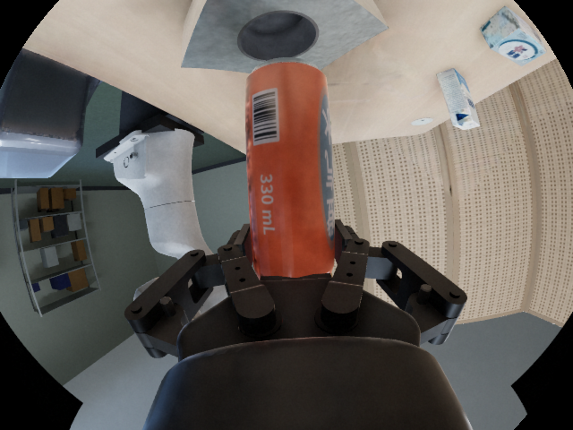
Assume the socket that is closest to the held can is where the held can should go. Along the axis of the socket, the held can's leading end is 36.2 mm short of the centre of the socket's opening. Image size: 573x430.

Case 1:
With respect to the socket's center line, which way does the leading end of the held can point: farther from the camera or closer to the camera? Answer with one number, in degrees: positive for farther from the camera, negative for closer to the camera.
-4

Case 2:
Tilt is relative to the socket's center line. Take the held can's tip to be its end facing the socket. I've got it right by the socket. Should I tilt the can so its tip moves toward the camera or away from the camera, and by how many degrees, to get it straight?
Tip away from the camera, 4°

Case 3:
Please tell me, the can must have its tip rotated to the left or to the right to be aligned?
To the left.

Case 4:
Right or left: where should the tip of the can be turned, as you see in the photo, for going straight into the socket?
left

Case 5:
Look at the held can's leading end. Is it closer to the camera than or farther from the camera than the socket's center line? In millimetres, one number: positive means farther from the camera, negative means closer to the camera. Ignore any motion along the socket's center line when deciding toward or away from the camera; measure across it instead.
0.6

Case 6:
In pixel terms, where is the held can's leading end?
(285, 74)

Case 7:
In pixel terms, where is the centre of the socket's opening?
(278, 39)

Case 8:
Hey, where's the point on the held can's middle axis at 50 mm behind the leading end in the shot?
(288, 140)

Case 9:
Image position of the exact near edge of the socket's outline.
(272, 13)

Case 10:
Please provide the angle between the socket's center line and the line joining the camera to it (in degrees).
47°

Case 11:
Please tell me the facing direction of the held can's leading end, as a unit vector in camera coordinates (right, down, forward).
[-0.04, -0.99, -0.14]

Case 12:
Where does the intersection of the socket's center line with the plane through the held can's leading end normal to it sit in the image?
(286, 73)

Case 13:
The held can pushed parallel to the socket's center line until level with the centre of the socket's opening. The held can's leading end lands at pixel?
(277, 39)
